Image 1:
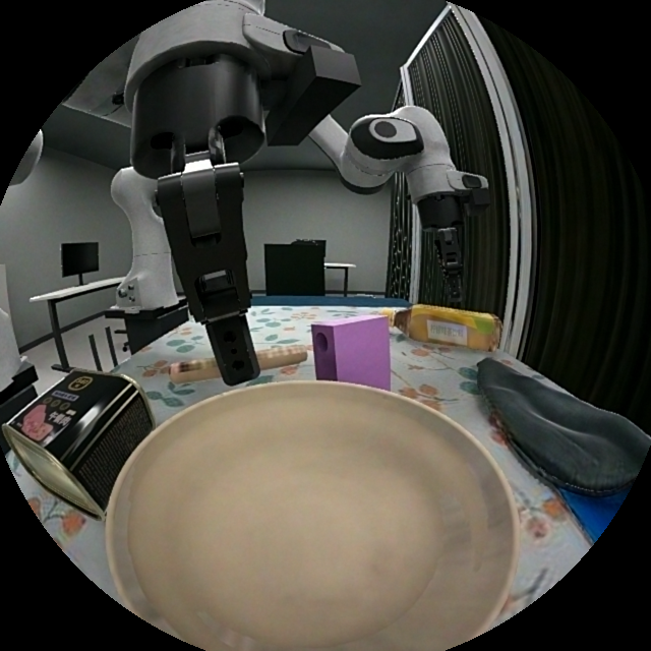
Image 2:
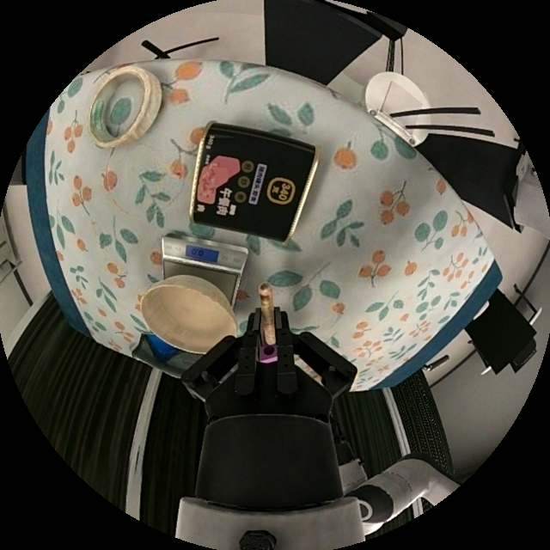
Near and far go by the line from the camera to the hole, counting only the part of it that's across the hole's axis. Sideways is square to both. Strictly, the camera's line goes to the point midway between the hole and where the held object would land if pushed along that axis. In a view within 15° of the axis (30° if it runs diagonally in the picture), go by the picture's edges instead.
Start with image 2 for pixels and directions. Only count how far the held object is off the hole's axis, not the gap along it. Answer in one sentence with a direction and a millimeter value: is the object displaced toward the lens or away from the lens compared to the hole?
It is displaced 4.7 mm away from the lens.

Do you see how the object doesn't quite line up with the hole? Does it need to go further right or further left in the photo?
It needs to go further left.

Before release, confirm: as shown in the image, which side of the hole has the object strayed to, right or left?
Right

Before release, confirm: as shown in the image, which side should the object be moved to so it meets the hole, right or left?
Left

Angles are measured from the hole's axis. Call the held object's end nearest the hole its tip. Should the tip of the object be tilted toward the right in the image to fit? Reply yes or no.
yes

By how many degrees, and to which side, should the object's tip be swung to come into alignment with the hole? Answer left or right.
10 degrees, right
